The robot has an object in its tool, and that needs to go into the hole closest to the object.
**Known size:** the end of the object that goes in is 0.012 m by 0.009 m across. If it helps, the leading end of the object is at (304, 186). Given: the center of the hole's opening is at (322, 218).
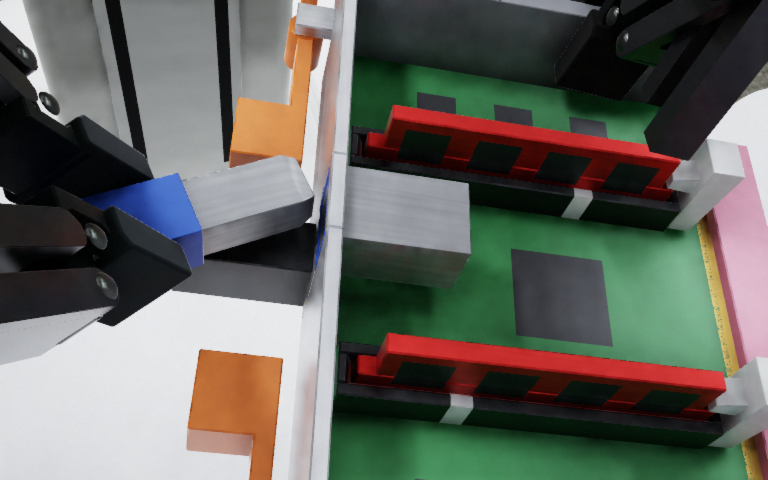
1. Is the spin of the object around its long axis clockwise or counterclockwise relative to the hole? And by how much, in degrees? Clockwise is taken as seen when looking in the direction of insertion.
1° counterclockwise

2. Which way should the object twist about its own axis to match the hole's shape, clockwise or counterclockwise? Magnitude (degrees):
1° clockwise

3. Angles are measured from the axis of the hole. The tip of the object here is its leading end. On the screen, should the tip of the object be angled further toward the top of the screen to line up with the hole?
No

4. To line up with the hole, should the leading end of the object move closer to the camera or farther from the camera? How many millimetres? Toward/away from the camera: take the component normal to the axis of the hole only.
Hard to tell from this view: probably between 9.0 mm closer and 2.0 mm farther. I'd look again from closer, or from another side.

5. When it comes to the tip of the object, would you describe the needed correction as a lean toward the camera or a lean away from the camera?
Toward

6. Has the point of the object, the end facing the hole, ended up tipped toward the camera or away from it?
Away from it

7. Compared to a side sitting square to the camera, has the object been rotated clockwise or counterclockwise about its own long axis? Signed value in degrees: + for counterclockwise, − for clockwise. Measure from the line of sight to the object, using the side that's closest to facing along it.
+34
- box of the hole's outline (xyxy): [316, 175, 328, 260]
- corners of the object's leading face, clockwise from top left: (294, 153), (316, 196), (313, 220), (292, 178)
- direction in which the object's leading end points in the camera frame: [0.89, -0.28, 0.35]
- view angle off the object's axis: 74°
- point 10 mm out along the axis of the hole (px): (271, 210)
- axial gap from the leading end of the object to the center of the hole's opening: 4.2 mm
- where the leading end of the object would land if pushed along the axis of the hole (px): (325, 190)
